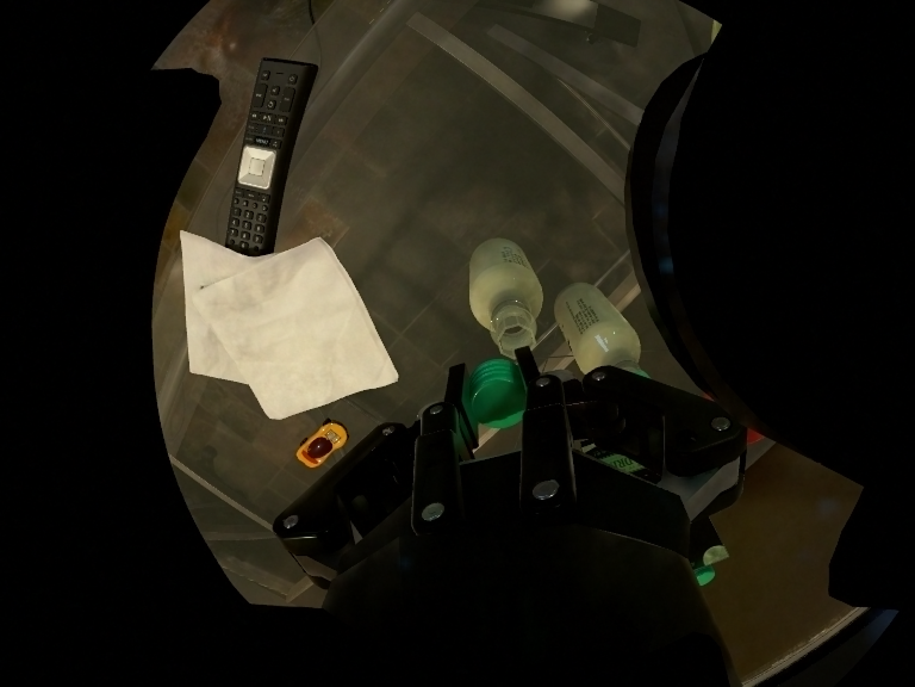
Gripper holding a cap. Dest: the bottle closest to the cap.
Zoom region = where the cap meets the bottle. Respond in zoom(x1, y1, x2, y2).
zoom(420, 300, 560, 440)
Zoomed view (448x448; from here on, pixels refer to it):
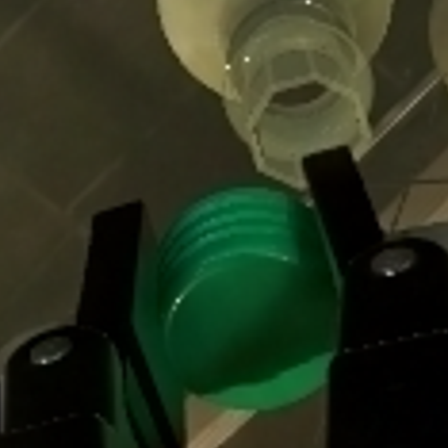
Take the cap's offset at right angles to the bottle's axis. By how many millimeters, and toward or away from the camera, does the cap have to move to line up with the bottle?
5 mm toward the camera.
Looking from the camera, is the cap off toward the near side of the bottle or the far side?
Far side
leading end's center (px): x=247, y=266
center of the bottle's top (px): x=308, y=132
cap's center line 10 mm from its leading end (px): x=251, y=305
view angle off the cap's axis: 31°
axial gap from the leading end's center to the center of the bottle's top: 30 mm
